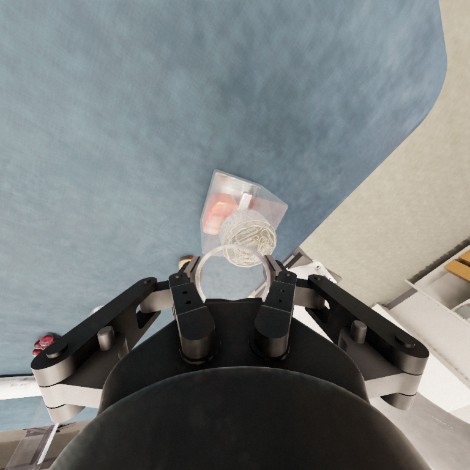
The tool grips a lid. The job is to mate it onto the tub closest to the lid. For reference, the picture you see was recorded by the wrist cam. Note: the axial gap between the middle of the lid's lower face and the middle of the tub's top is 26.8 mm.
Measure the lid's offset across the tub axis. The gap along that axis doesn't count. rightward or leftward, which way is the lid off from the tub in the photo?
leftward
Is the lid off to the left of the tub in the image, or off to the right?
It's off to the left.
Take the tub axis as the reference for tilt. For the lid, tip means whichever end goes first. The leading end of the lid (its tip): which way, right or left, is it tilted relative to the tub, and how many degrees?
Right, 4°
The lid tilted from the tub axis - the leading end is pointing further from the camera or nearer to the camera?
Further
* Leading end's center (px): [233, 273]
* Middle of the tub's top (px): [251, 248]
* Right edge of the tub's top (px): [276, 238]
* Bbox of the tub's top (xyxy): [226, 225, 275, 267]
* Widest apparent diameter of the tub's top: 52 px
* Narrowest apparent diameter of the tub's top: 39 px
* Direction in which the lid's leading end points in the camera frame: [-0.02, -0.22, 0.98]
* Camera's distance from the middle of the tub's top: 16.4 cm
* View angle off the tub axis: 42°
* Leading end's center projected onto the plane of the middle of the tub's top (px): [227, 254]
